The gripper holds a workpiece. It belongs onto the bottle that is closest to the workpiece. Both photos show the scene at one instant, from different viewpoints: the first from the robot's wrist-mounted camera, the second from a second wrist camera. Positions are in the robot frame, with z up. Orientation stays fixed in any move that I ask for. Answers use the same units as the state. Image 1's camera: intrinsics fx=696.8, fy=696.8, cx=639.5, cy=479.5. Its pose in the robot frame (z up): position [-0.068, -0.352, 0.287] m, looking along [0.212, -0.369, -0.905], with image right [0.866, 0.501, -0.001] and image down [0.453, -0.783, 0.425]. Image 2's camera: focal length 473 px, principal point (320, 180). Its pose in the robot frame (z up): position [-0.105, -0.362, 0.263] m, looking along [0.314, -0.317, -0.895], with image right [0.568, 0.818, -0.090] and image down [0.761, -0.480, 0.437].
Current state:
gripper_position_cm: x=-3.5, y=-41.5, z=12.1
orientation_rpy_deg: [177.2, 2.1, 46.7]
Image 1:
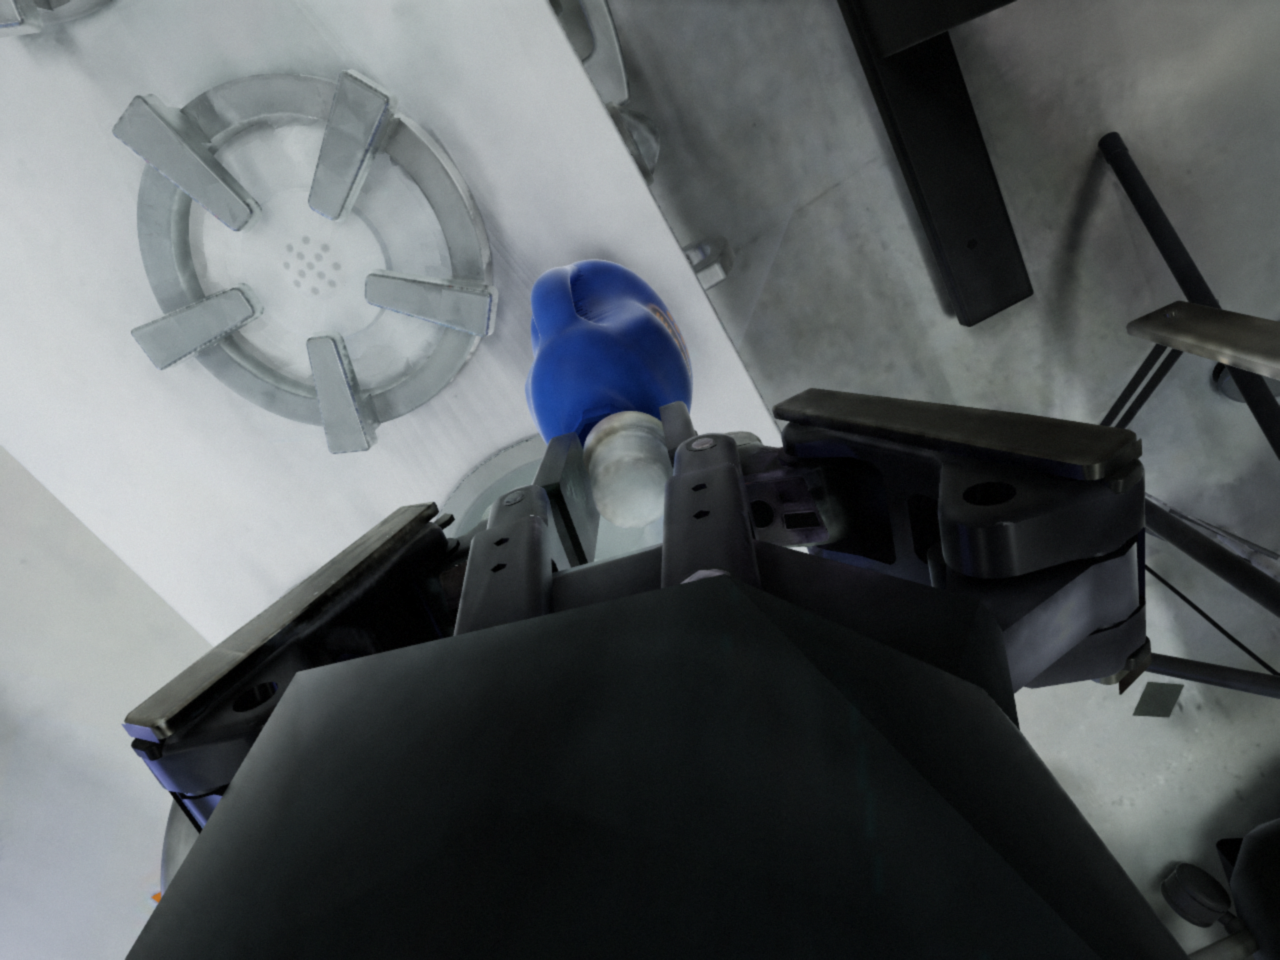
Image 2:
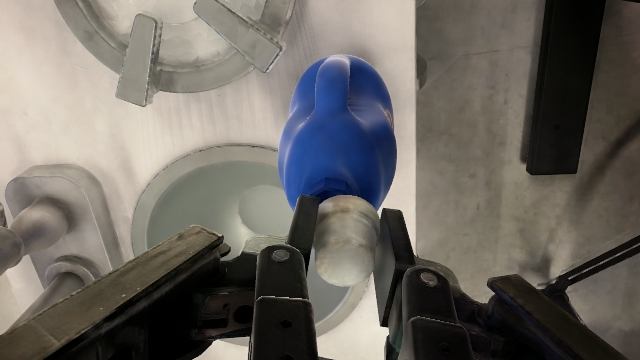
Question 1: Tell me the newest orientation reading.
[177.2, 2.1, 46.7]
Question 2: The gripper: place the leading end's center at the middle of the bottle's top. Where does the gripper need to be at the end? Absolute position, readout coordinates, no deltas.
x=-4.1, y=-41.8, z=11.8
